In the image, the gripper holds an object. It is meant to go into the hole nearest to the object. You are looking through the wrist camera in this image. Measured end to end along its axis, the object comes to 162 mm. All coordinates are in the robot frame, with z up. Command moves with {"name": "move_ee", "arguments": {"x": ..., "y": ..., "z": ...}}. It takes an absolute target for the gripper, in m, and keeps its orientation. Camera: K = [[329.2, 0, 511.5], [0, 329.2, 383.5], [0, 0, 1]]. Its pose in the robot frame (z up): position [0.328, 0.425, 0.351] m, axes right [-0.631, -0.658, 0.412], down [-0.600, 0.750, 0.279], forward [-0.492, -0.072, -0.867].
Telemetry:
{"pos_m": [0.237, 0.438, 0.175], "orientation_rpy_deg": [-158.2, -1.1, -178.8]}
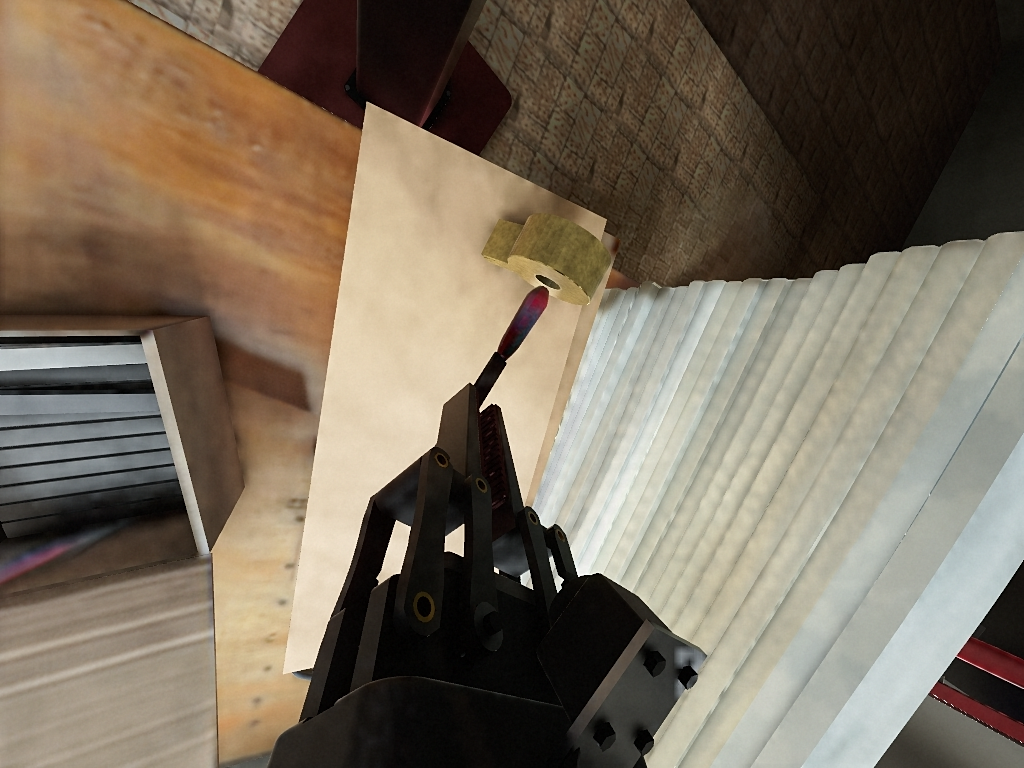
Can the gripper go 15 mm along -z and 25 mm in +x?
{"name": "move_ee", "arguments": {"x": 0.262, "y": 0.438, "z": 0.160}}
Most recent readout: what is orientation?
[-158.2, -1.1, -178.8]
